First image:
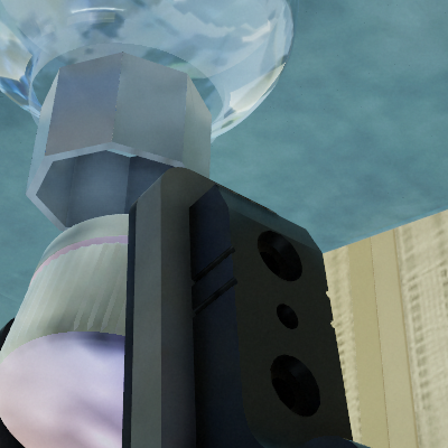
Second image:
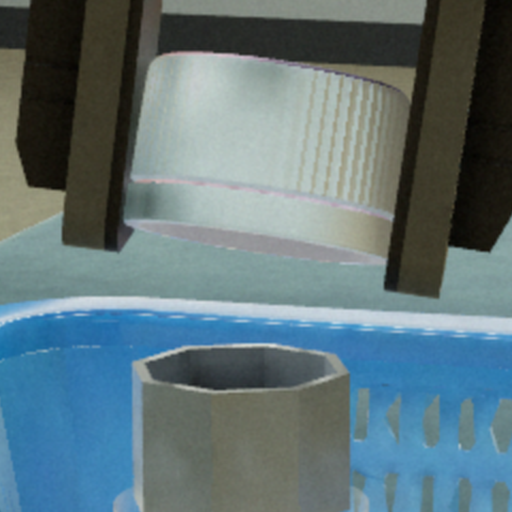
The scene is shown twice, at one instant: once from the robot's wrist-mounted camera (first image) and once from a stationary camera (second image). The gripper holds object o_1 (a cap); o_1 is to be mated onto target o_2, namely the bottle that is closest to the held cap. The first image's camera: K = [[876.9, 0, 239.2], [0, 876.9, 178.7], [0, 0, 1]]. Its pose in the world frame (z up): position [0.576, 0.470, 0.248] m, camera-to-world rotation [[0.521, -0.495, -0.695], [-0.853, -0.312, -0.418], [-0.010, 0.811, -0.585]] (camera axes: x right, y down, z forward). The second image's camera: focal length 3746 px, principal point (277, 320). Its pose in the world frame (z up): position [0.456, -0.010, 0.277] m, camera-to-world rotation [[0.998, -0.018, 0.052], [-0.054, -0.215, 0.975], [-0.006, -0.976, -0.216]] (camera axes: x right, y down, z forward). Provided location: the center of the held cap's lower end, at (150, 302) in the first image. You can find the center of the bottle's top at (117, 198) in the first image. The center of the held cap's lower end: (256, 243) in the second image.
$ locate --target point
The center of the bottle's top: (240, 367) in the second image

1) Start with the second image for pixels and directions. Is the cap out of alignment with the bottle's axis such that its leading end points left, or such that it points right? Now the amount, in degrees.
Left, 9°
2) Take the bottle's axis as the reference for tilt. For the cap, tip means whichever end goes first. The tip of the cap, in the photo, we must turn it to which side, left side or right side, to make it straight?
right
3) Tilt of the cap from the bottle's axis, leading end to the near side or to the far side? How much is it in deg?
Near side, 16°
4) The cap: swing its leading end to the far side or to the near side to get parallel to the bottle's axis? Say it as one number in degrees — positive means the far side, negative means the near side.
16
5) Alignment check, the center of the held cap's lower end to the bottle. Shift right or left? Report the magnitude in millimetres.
Left, 2.1 mm
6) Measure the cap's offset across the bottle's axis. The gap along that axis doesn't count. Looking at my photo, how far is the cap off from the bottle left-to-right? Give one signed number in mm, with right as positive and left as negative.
+2.1 mm
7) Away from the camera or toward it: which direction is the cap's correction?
Away from the camera.
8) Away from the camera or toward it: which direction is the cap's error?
Toward the camera.
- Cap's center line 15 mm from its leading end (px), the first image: (124, 387)
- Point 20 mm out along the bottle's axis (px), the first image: (103, 320)
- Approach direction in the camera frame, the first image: [0.01, -0.81, 0.59]
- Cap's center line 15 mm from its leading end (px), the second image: (275, 118)
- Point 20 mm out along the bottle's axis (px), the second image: (238, 204)
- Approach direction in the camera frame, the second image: [0.01, 0.98, 0.22]
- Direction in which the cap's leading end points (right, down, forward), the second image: [-0.15, 0.99, -0.06]
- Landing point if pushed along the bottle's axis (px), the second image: (257, 378)
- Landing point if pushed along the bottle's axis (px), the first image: (158, 204)
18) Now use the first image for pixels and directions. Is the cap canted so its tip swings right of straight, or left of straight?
Right
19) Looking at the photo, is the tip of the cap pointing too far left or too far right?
It's pointing too far right.
